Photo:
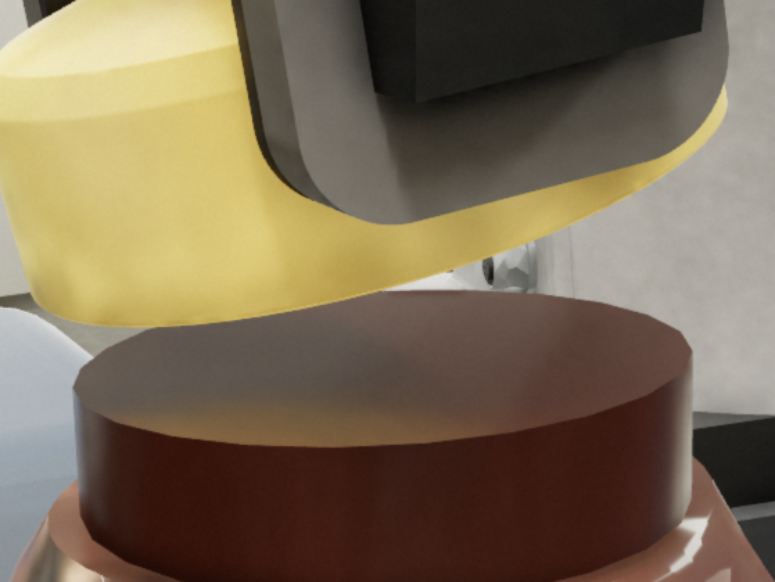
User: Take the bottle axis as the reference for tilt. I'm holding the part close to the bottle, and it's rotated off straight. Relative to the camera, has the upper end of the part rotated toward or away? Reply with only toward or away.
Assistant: toward
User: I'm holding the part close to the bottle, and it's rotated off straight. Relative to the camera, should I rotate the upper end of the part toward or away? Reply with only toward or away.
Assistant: away
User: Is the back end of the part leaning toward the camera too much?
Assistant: Yes
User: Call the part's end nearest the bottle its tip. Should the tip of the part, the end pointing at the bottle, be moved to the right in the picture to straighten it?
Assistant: No
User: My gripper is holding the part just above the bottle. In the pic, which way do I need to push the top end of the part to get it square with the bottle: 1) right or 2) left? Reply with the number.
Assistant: 1
